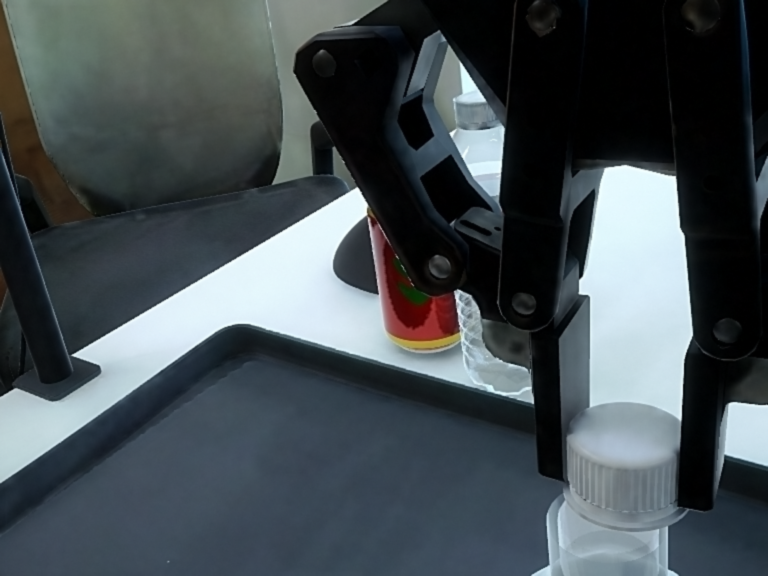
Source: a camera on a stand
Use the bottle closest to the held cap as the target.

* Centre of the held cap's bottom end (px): [626, 493]
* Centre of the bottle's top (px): [607, 517]
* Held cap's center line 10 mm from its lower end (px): [626, 455]
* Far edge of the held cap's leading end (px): [625, 457]
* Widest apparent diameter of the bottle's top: 102 px
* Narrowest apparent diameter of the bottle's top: 67 px
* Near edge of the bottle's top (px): [608, 553]
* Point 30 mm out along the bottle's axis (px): [605, 407]
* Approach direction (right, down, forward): [0.13, 0.88, 0.45]
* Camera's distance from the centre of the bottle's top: 21.4 cm
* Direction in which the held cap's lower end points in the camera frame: [0.10, 0.91, 0.39]
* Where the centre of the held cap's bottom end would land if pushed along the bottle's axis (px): [626, 518]
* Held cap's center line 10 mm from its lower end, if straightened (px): [626, 457]
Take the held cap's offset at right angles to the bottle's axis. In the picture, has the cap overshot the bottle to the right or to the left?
It has overshot to the right.
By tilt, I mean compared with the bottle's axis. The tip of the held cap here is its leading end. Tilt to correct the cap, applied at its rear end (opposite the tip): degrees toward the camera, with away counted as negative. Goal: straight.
4°
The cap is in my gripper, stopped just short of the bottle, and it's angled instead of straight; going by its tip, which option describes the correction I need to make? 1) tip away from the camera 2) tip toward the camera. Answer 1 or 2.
1
